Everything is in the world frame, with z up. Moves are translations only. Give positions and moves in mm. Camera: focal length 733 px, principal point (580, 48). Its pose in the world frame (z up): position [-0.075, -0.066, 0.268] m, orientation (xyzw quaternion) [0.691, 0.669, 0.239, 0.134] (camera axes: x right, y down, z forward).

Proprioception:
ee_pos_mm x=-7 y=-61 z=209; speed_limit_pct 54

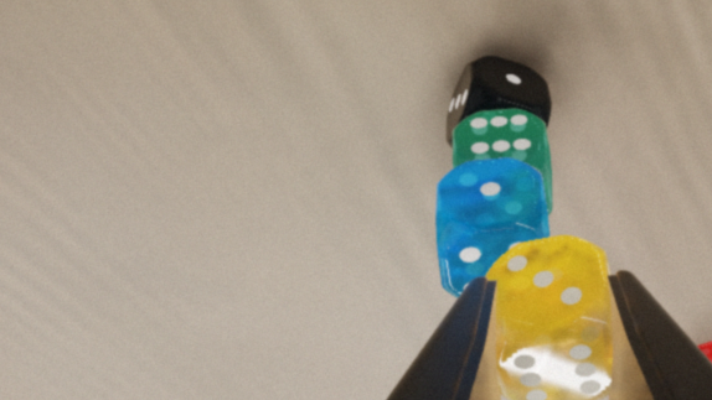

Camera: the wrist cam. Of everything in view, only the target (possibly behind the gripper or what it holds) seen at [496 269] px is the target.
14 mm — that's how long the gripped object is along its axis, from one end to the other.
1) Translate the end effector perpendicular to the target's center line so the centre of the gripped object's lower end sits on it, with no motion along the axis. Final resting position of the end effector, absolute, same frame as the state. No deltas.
x=-7 y=-68 z=209

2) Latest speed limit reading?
54%
